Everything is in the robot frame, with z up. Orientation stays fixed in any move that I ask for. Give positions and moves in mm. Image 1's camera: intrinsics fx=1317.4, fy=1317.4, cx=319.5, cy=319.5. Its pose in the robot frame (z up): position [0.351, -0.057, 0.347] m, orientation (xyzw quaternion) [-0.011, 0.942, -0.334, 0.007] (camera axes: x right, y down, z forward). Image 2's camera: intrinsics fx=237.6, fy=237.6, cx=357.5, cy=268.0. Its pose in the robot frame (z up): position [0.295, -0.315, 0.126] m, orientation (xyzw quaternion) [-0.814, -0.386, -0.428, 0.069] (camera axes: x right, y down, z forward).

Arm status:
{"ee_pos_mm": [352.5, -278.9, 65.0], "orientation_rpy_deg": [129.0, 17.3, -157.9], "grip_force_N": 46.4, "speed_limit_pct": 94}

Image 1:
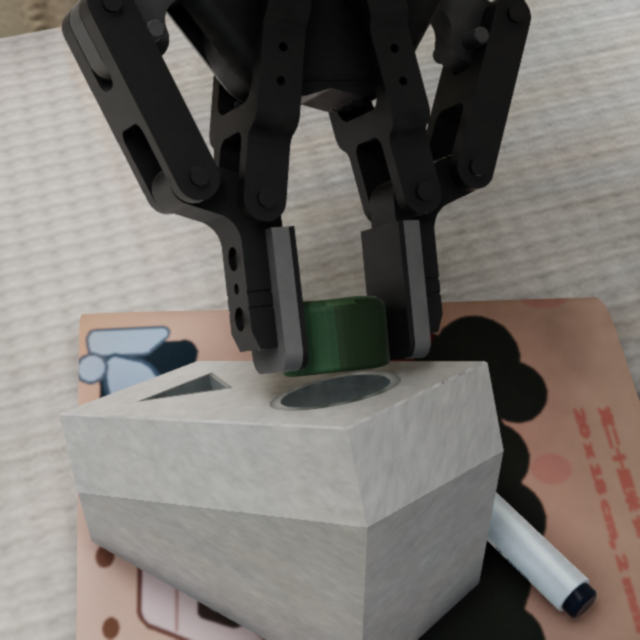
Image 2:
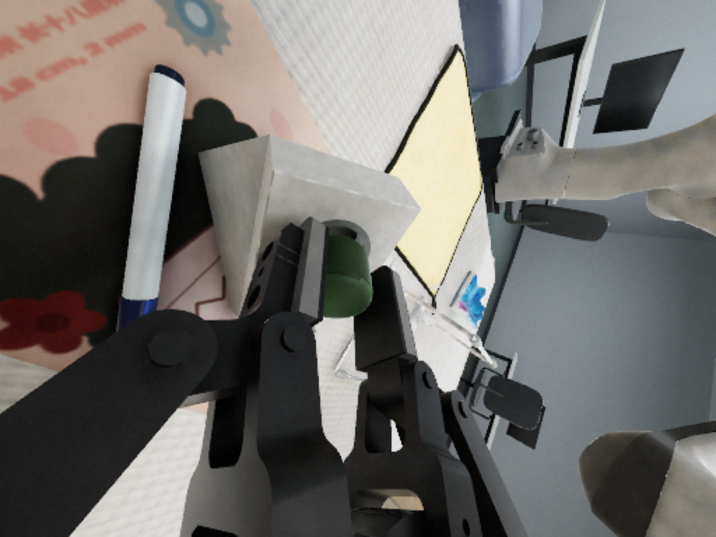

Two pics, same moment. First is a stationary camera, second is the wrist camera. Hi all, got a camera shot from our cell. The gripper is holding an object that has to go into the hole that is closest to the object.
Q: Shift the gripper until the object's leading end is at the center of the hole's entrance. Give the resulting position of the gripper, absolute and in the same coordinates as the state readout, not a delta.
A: [353.0, -275.7, 60.7]
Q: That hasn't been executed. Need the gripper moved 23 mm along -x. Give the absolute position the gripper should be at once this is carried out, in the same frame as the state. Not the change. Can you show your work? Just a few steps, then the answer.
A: Now at [352.5, -278.9, 65.0]
Move by [-23.0, 0.0, 0.0]
x: 352.5 - 23.0 = 329.5
y: -278.9 + 0.0 = -278.9
z: 65.0 + 0.0 = 65.0
Answer: [329.5, -278.9, 65.0]
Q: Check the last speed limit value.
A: 94%
